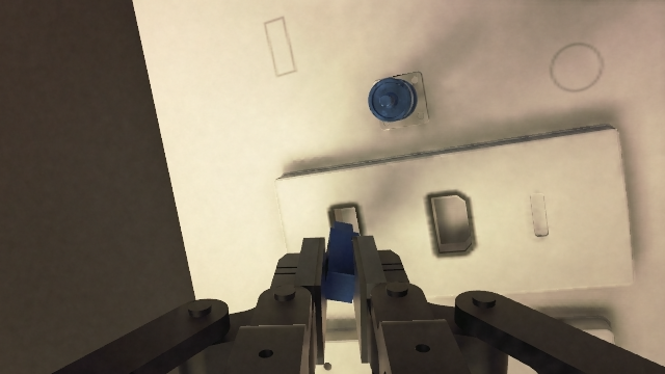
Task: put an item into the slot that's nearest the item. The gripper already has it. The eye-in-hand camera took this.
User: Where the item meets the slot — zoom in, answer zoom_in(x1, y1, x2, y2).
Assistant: zoom_in(240, 180, 380, 320)
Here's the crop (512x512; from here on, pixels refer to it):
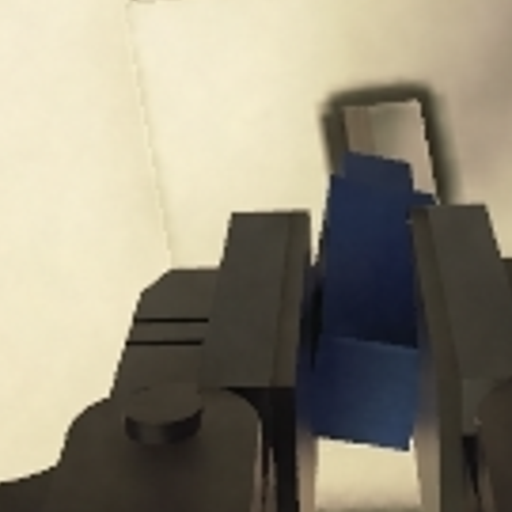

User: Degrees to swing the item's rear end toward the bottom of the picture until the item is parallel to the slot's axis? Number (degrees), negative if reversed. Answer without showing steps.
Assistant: -11.1

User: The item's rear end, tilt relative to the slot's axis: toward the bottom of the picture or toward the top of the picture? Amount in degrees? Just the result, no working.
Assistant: 11.1 degrees down

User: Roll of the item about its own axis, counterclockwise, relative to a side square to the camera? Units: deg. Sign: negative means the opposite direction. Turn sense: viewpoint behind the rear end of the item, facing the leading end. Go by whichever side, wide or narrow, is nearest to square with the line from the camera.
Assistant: -11.2

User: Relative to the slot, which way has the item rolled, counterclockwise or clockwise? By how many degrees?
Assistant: 20.3 degrees clockwise

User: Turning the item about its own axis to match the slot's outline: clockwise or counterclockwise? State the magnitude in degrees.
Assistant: 20.3 degrees counterclockwise

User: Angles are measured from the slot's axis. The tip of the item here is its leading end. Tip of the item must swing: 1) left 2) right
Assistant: 2

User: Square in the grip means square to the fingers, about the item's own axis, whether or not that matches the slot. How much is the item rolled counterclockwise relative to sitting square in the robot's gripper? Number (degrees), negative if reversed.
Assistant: -11.0
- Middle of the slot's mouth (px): (395, 201)
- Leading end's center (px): (361, 241)
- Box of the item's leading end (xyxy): [313, 150, 412, 328]
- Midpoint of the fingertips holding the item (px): (363, 345)
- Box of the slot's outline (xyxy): [339, 101, 452, 299]
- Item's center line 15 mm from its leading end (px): (364, 322)
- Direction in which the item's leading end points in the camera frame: [0.00, -0.35, 0.94]
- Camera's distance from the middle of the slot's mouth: 18.1 cm
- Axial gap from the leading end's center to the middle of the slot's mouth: 13.3 mm
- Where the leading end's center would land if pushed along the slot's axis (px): (395, 204)
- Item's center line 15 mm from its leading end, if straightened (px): (316, 289)
